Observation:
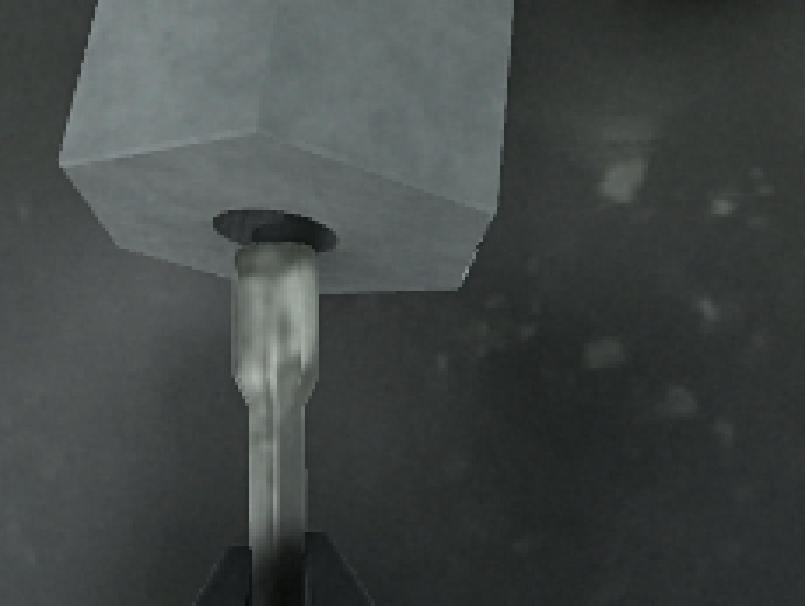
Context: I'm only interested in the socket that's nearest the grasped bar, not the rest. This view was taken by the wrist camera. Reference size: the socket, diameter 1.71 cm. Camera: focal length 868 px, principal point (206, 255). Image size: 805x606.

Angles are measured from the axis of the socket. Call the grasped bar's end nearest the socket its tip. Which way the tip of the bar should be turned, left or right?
It should be turned to the right.
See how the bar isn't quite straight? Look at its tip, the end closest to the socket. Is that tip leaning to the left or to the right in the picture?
Left
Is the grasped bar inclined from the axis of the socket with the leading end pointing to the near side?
Yes
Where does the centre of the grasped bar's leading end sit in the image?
(274, 247)
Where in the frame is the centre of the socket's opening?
(274, 233)
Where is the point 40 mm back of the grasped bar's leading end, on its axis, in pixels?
(277, 558)
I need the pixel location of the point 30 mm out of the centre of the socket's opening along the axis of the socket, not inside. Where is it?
(238, 457)
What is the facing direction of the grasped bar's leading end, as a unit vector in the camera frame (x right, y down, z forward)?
[0.00, -0.99, 0.14]
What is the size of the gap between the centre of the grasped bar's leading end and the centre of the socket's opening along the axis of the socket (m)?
0.0021 m
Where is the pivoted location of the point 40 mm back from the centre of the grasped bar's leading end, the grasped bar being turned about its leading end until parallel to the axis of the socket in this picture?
(224, 559)
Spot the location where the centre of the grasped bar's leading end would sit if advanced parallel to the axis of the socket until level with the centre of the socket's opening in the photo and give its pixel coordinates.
(276, 232)
